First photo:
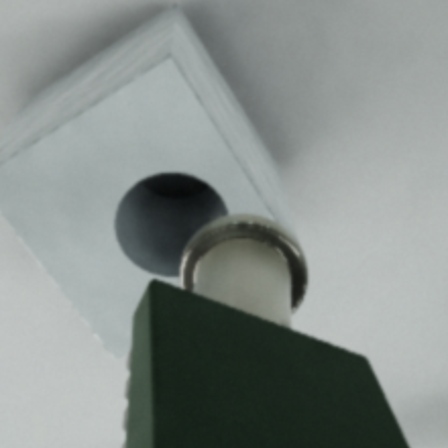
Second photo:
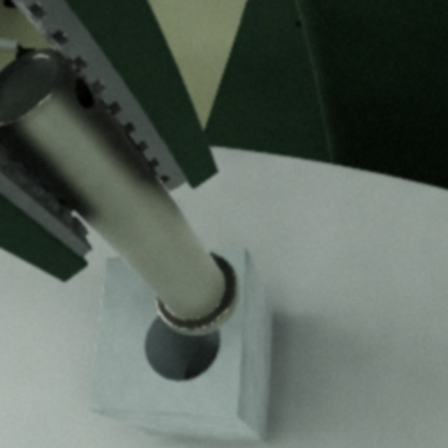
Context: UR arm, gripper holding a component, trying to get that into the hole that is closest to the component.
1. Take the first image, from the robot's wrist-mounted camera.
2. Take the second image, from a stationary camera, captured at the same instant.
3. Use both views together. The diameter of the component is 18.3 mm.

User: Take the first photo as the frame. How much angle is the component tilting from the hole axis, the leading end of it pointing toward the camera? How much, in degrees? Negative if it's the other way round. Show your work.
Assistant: If it were straight, the component would be seen about 28° from end-on
It's seen about 27° from end-on
Its rear end leans 28 - 27 = 1° toward the camera, so its leading end points away from the camera
=> -1
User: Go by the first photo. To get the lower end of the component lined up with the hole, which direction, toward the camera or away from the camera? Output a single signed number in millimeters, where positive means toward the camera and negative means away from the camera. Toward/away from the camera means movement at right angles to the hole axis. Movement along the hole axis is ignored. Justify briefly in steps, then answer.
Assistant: The first photo: leading end at (243, 269), hole at (172, 226)
The second photo: leading end at (199, 296), hole at (181, 342)
Let g be the gap along the axis, d the offset away from the first photo's camera, and s the offset to the right in the first photo
s ≈ 11.6 mm
In the first photo it looks 5.7 mm out along the axis: 0.43 g + 0.9 d - 0.08 s = 5.7
In the second photo it looks 4.1 mm out along the axis: 0.42 g - 0.19 d - 0.89 s = 4.1
Solving: g = 31.0 mm, d = -7.4 mm
=> -7.4
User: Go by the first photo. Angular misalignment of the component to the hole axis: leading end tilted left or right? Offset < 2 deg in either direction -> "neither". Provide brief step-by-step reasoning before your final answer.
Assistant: Leading end at (243, 269)
10 mm back along its center line: (241, 302)
If it were straight, that would be at (247, 304)
The difference has a component of 6.4 px left
At about 7.4 px/mm, that's 6.4 / 7.4 = 0.9 mm
Its rear end leans asin(0.9 / 10) = 5° that way, so its leading end points right
=> Right
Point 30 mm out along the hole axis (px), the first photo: (167, 309)
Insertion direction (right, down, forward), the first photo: [0.06, -0.44, 0.89]
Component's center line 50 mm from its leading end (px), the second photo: (78, 148)
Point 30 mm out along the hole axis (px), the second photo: (141, 302)
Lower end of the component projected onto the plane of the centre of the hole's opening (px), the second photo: (231, 340)
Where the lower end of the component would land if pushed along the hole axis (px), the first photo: (234, 188)
